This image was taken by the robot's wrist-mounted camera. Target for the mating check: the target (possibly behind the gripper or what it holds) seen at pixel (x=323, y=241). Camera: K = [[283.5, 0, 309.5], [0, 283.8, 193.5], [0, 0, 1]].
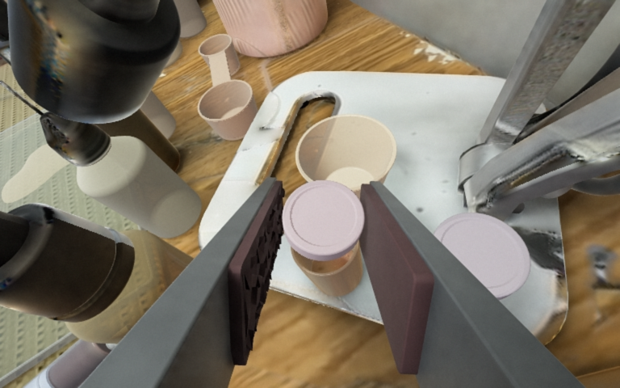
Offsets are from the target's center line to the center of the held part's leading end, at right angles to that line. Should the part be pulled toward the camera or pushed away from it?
pulled
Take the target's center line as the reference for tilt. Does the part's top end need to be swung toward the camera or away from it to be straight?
The top end needs to be swung away from the camera.
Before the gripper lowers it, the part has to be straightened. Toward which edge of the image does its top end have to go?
Left
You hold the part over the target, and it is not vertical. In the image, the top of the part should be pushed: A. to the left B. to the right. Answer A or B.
A
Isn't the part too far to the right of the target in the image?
Yes
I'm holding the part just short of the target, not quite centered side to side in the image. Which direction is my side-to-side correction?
Leftward.
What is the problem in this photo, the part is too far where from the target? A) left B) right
B
